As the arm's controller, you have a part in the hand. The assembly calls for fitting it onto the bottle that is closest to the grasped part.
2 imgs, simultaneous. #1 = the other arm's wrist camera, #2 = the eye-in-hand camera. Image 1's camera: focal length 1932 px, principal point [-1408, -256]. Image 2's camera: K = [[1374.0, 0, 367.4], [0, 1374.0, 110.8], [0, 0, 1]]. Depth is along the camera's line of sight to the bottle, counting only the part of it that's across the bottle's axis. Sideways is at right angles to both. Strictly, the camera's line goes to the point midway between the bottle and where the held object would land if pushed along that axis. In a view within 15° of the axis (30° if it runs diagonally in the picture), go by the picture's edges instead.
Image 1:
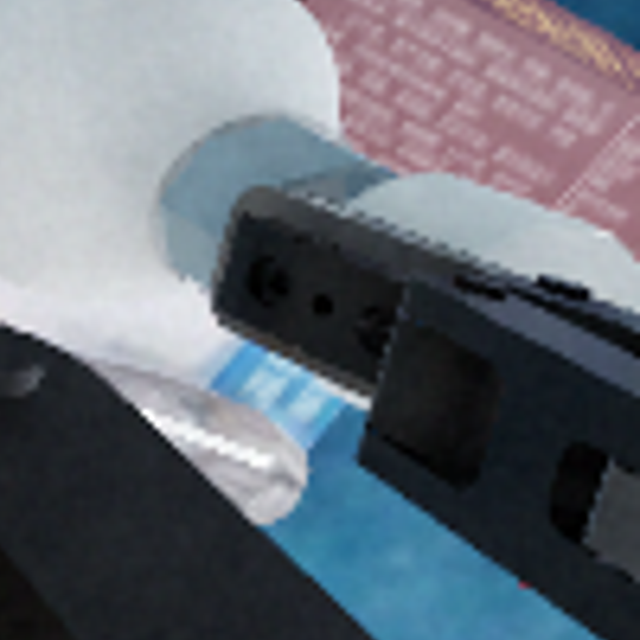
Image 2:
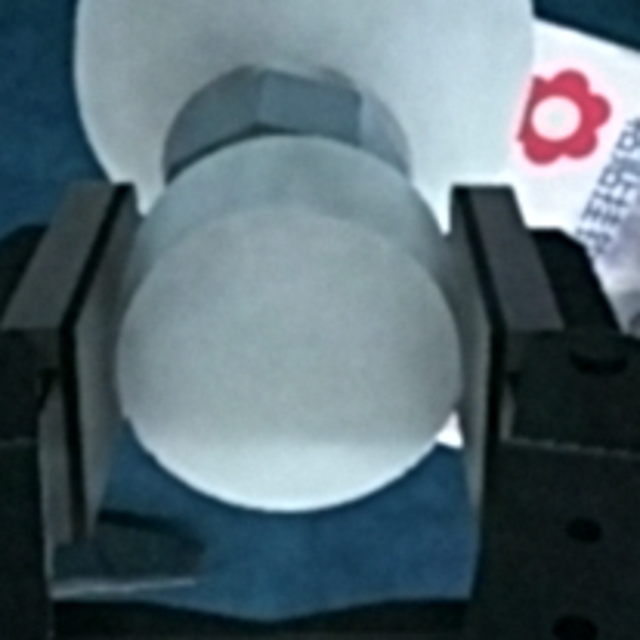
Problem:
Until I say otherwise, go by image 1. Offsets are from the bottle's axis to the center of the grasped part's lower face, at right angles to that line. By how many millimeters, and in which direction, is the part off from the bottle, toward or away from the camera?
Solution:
2.2 mm away from the camera

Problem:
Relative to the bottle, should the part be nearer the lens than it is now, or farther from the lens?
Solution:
Nearer

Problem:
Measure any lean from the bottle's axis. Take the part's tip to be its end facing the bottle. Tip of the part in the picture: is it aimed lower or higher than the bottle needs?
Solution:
lower

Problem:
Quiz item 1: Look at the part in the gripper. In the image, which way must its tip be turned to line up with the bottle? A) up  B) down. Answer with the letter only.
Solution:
A

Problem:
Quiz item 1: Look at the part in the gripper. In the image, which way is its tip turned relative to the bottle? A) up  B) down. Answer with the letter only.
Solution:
B
